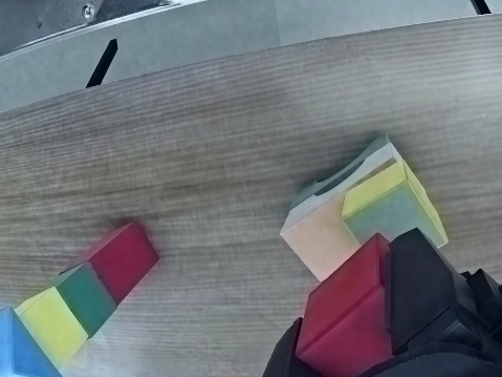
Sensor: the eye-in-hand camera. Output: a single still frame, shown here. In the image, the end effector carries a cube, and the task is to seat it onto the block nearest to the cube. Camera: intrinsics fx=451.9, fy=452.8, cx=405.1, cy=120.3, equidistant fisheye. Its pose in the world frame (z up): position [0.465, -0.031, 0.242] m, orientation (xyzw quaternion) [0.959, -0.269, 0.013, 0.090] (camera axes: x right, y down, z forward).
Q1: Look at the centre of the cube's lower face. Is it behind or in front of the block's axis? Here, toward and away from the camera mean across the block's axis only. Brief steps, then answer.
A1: Leading end at (376,292), block at (395,232)
Gap along the axis ≈ 33.1 mm
Pushed straight on, it lands at (375,246)
Its miss has a component of 12.7 px away from the viewer
Scale that way ≈ 2.48 px/mm
Offset = 12.7 / 2.48 = 5.1 mm
Answer: behind
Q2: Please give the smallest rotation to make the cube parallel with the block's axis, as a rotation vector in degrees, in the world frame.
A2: [0, 0, 0]
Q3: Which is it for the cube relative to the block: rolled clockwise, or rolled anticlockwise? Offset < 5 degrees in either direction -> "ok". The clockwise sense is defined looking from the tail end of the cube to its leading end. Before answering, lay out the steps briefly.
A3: Across its leading end, its midline runs from (342,321) to (413,260)
Matched to the block, that would run from (334,314) to (420,268)
So it's rolled about 14° anticlockwise
Answer: anticlockwise
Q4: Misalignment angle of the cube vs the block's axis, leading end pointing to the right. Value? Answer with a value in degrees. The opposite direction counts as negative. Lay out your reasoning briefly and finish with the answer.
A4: Leading end at (376,292)
20 mm back along its center line: (377,331)
If it were straight, that would be at (377,331)
The difference has a component of 0.2 px to the left
At about 3.84 px/mm, that's 0.2 / 3.84 = 0.1 mm
Its tail end leans asin(0.1 / 20) = 0° that way
Answer: 0
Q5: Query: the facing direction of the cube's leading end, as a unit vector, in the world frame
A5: [0.01, 0.00, -1.00]
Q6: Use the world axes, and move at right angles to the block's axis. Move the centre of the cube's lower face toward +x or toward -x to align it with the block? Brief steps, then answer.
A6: Move to the right ≈ 7.7 mm, along [0.88, -0.47, 0.00]
Move away from the viewer ≈ -5.1 mm, along [-0.47, -0.88, 0.00]
x: 7.7 × 0.88 + -5.1 × -0.47 = 9.2 mm
Answer: +x
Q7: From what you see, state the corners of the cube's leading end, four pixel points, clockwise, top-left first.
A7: (307,294), (377,229), (445,288), (375,346)
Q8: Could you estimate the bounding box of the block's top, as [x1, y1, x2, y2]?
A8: [338, 178, 450, 280]
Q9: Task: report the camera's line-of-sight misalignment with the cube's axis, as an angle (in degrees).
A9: 32
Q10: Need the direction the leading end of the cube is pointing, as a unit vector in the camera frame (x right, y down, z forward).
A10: [-0.07, -0.17, 0.98]
